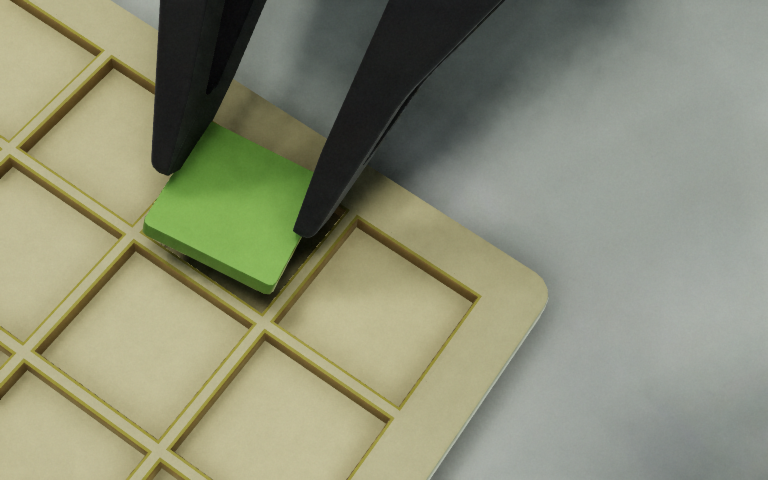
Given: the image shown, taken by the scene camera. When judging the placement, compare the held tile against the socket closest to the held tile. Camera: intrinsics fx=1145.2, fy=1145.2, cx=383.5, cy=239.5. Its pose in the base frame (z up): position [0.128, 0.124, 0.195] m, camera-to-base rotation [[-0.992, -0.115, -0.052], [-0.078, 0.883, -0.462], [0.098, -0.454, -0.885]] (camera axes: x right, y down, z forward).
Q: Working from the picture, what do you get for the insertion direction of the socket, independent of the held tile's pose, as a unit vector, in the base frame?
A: [0.00, 0.00, -1.00]
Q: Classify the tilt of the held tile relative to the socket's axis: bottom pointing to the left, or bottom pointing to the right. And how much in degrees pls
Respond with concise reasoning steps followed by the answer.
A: Bottom at (236,211)
10 mm back along its center line: (244,182)
If it were straight, that would be at (235,183)
The difference has a component of 9.6 px to the right
At about 5.91 px/mm, that's 9.6 / 5.91 = 1.6 mm
Its top leans asin(1.6 / 10) = 9° that way, so its bottom points to the left
Answer: 9 deg left
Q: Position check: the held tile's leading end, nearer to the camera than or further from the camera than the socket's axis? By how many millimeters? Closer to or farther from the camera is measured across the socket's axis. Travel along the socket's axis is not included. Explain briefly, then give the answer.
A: Bottom at (236,211), socket at (246,221)
Gap along the axis ≈ 6.1 mm
Pushed straight in, it lands at (236,227)
Its miss has a component of 5.9 px nearer to the camera
Scale that way ≈ 4.83 px/mm
Offset = 5.9 / 4.83 = 1.2 mm
Answer: 1.2 mm nearer
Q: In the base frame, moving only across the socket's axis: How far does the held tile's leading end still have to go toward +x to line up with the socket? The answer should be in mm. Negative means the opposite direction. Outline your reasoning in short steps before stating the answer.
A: Move to the right ≈ 1.8 mm, along [-0.99, -0.16, 0.00]
Move further from the camera ≈ 1.2 mm, along [0.16, -0.99, 0.00]
x: 1.8 × -0.99 + 1.2 × 0.16 = -1.6 mm
Answer: -1.6
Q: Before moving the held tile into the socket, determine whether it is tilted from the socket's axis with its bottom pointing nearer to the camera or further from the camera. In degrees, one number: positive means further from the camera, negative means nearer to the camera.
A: -1
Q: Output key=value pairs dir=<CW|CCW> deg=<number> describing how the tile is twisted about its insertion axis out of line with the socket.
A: dir=CCW deg=12
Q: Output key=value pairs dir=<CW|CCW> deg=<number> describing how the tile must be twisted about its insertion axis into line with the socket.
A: dir=CW deg=12
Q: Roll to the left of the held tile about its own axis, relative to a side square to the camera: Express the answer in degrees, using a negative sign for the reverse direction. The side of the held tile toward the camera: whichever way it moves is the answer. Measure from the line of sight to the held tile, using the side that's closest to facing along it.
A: 11
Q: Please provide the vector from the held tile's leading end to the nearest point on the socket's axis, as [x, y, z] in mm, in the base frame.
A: [-1.5, -1.5, 0.0]
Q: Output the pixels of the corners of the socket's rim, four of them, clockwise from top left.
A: (231,136), (345,210), (261,313), (143,232)
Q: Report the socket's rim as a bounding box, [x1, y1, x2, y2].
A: [143, 136, 345, 313]
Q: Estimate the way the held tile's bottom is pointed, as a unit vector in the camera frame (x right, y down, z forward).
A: [-0.26, 0.47, 0.84]
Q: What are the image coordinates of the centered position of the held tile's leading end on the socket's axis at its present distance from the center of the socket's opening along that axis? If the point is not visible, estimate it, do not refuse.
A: (245,205)
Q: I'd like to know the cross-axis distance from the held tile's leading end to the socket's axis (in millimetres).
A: 2.1
